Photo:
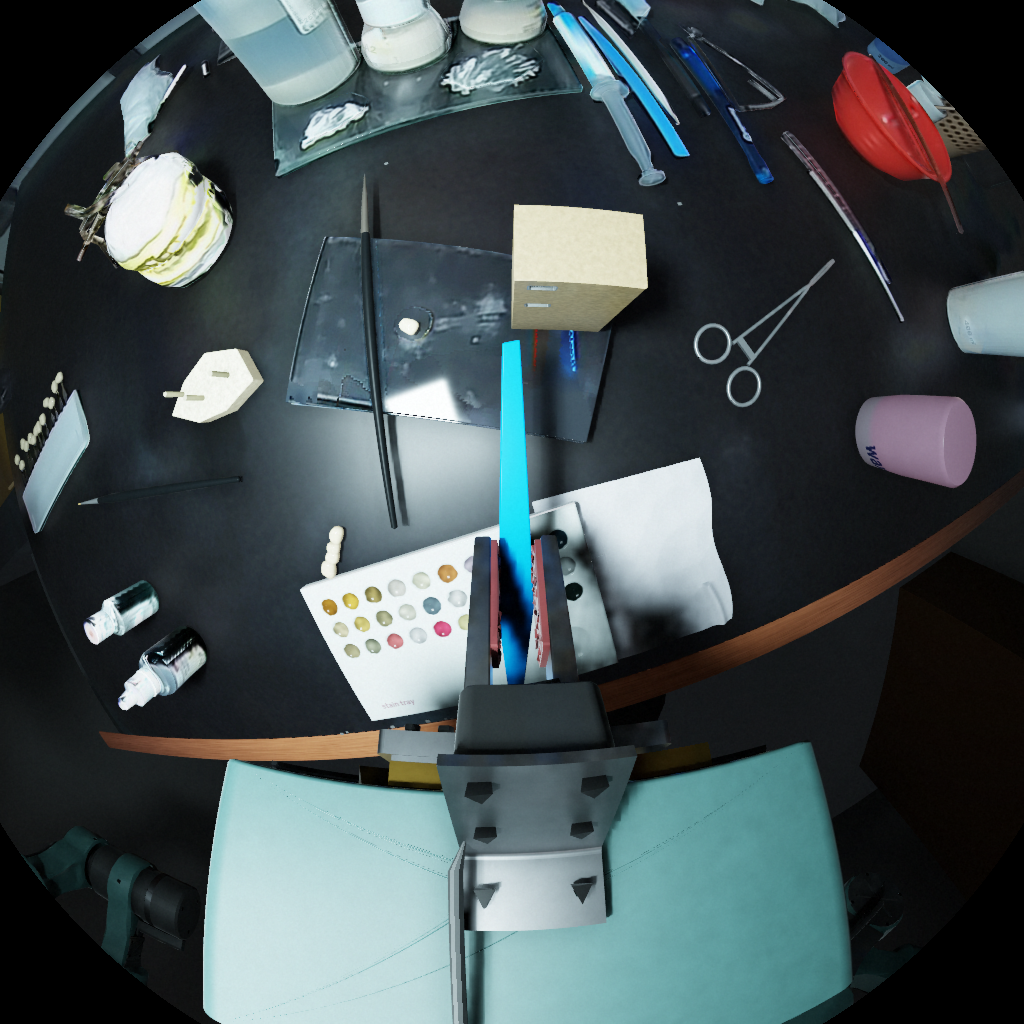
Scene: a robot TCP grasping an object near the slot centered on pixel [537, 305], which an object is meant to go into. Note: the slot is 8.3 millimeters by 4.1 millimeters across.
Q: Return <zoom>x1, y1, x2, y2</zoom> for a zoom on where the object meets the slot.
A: <zoom>410, 280, 570, 440</zoom>
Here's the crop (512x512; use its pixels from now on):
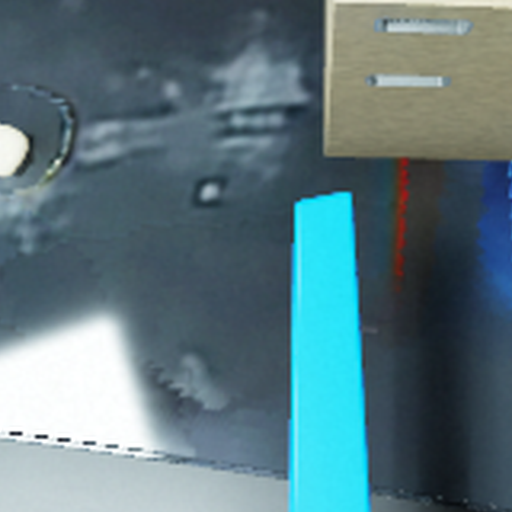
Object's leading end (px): (323, 194)
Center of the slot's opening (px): (408, 81)
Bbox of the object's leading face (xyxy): [294, 191, 352, 196]
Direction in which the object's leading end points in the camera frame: [-0.02, -0.98, -0.22]
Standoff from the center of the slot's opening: 13 mm
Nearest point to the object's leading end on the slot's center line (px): (408, 197)
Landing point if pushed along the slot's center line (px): (323, 75)
